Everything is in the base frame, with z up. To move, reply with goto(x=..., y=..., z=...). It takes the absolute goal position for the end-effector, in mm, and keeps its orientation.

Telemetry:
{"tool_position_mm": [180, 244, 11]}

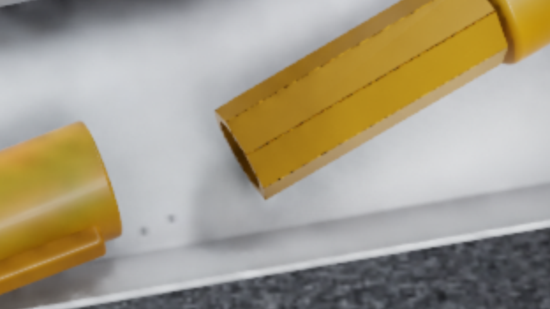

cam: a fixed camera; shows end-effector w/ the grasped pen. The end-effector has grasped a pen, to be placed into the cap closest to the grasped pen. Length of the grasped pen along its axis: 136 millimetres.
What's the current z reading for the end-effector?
11 mm
